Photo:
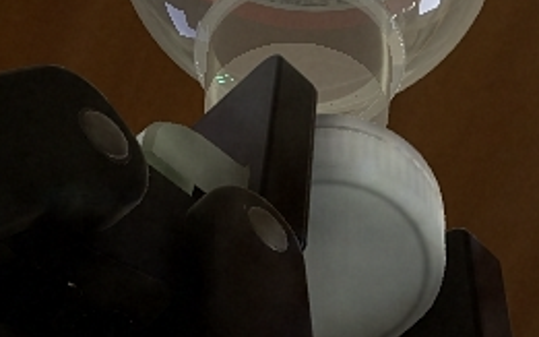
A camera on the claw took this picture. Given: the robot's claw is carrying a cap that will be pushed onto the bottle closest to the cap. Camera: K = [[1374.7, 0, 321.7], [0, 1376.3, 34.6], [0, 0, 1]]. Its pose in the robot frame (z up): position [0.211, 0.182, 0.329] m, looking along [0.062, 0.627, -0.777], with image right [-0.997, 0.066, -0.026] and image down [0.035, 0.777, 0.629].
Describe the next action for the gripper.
Tilt the cap's back end 15 degrees farther from the camera, pivoting on its leading end. Move the cap 4.6 mm left and 1.5 mm closer to the camera. Then push it straight on.

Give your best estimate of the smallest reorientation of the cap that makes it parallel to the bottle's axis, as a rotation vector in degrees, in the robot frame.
[-15, 2, 0]

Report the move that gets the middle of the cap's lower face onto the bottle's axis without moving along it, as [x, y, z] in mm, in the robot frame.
[4.4, -1.9, 0.0]

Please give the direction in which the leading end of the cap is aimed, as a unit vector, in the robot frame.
[0.03, 0.25, -0.97]

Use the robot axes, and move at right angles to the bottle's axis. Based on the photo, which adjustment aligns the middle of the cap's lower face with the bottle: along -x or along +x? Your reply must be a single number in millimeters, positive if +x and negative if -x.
+4.4

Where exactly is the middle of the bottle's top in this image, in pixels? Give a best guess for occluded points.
(296, 113)

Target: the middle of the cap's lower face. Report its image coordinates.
(327, 215)

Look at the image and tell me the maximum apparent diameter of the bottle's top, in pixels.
186 px

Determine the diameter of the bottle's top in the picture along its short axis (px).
138 px

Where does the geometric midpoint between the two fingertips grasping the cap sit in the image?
(328, 203)

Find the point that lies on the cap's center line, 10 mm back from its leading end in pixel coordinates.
(326, 260)

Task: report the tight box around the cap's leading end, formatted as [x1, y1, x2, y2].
[212, 112, 443, 311]

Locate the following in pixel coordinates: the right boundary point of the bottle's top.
(389, 117)

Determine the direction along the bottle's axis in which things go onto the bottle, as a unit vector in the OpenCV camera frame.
[0.03, -0.63, 0.78]

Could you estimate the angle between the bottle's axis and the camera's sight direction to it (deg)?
42 degrees

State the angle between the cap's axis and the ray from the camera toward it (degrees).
32 degrees

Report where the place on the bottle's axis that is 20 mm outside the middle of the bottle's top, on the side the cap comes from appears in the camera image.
(289, 224)

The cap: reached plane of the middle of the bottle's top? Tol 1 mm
No

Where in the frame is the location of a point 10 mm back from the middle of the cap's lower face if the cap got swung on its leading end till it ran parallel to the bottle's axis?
(325, 277)

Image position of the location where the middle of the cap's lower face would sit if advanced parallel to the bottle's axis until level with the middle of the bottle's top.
(330, 123)

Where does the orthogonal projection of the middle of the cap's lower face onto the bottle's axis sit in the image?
(290, 205)
